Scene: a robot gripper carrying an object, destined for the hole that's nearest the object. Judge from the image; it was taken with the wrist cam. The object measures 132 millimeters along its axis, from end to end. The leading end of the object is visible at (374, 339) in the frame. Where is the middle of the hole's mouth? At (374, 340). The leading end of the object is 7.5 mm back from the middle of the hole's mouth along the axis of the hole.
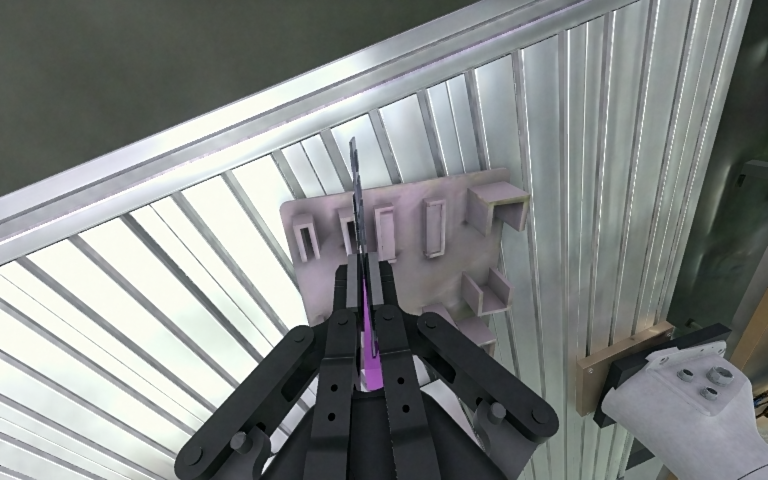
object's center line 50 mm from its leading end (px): (367, 278)
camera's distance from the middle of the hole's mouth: 22.3 cm
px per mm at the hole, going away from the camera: 1.1
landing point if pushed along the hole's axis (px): (375, 347)
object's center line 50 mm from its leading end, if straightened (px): (367, 282)
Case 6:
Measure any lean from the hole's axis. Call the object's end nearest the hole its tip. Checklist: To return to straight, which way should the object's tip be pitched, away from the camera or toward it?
The tip should be pitched 5° away from the camera.
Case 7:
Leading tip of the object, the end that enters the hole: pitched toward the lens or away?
Toward the lens
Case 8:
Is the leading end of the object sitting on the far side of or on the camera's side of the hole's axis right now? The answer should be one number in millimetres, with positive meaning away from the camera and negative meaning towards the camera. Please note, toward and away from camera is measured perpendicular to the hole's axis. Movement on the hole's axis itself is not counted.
-6.2
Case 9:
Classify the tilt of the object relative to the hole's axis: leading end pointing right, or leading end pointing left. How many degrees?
0°
